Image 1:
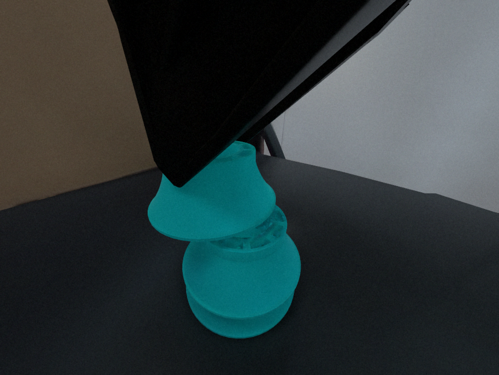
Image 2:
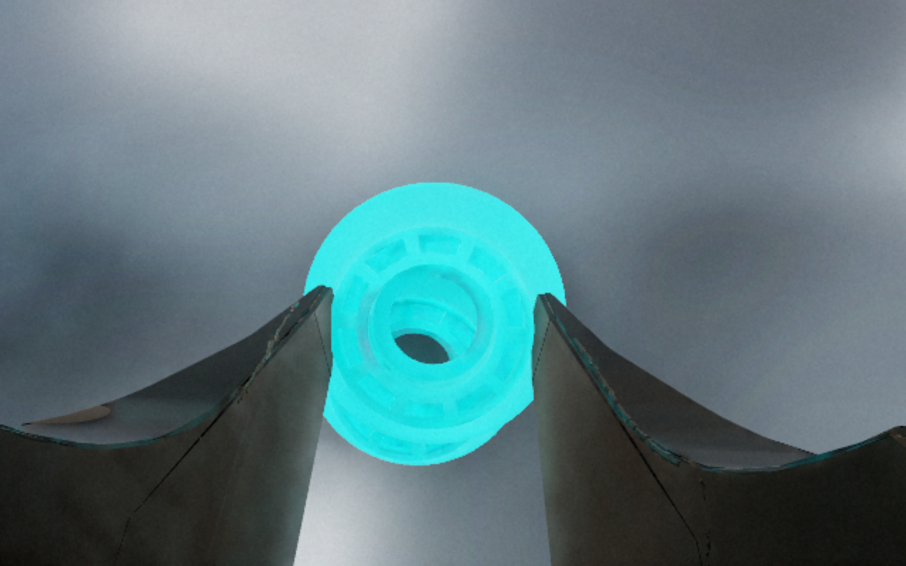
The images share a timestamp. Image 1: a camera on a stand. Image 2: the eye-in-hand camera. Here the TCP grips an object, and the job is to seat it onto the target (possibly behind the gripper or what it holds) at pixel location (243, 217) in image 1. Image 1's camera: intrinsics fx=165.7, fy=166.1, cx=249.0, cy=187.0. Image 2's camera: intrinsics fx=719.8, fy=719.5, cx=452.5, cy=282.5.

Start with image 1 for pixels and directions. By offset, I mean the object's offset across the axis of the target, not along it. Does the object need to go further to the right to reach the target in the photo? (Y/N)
Y
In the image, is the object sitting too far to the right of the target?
No
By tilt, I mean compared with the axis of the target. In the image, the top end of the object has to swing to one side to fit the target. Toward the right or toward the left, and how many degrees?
Toward the right, 3°
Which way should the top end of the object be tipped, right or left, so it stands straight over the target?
It should be tipped right.
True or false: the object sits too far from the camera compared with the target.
True
